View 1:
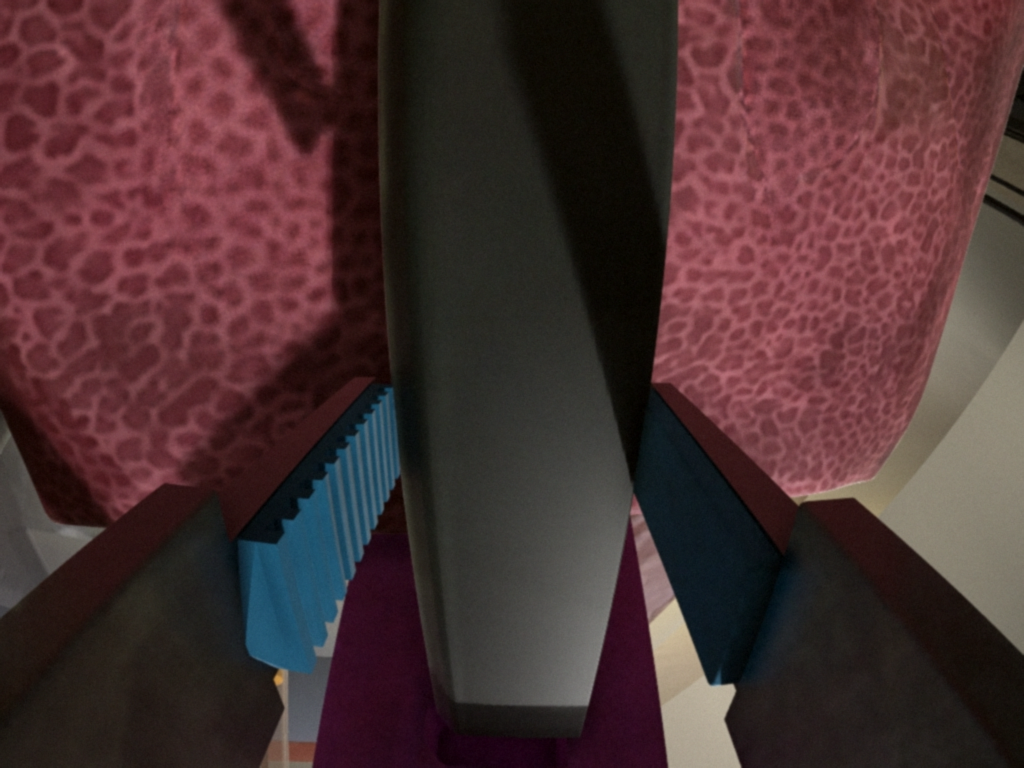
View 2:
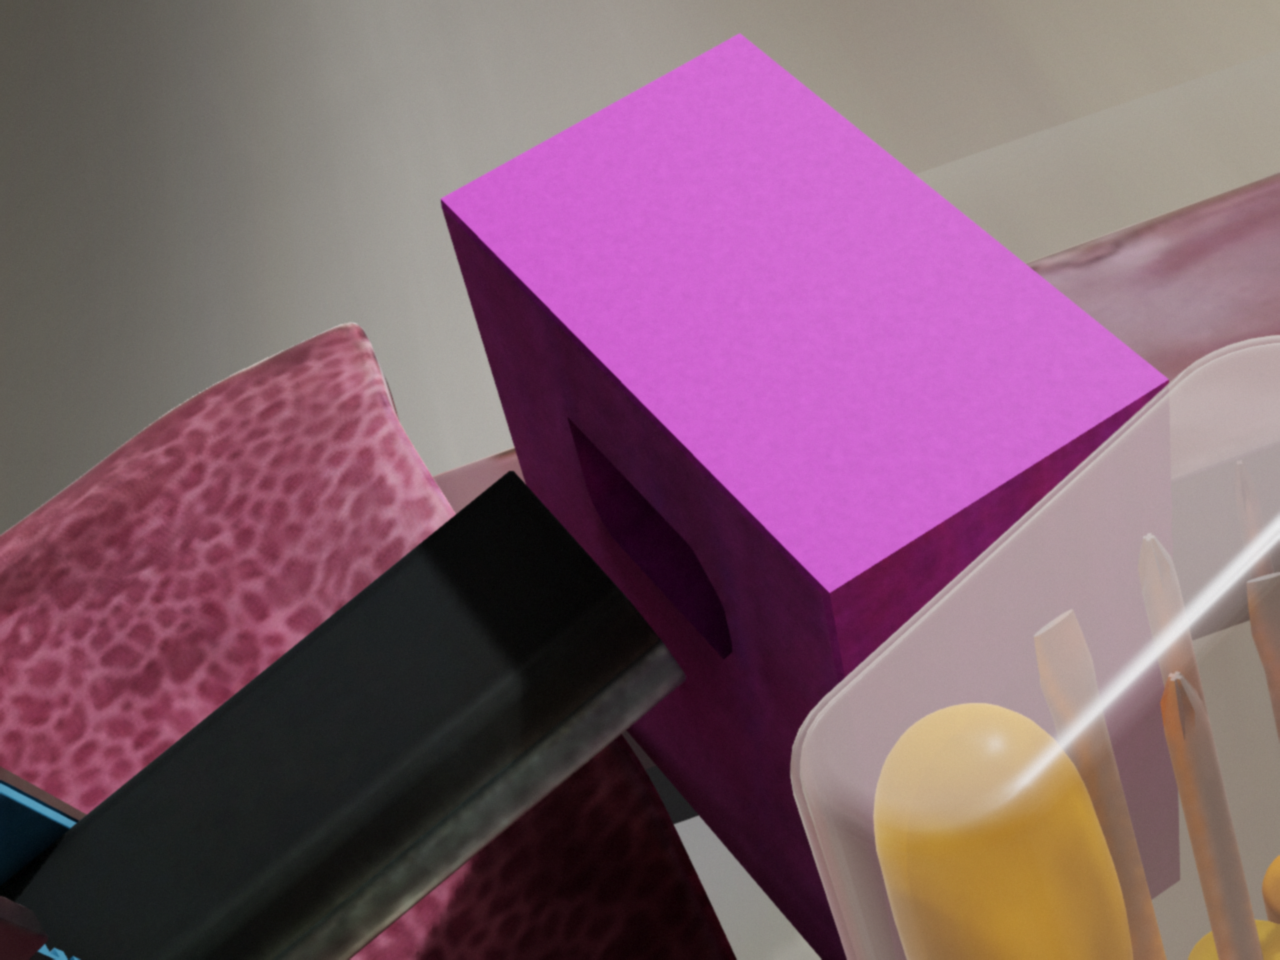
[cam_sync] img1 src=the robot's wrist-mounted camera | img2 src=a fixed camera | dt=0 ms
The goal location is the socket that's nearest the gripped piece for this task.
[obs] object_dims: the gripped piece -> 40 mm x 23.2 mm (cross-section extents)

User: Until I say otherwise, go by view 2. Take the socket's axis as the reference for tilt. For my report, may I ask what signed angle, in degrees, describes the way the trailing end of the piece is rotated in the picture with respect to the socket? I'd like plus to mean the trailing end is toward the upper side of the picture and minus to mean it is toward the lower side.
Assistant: -8°
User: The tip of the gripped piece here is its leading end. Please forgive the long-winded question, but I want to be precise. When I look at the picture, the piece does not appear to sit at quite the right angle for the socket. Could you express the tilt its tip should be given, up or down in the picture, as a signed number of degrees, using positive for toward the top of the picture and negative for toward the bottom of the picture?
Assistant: -8°
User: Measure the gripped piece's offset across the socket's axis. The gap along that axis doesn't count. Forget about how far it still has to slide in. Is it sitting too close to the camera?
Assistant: No
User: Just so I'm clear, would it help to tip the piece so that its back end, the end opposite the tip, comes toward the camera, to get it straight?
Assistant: Yes
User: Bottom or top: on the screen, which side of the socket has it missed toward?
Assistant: bottom
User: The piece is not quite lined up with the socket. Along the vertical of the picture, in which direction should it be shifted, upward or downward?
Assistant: Upward
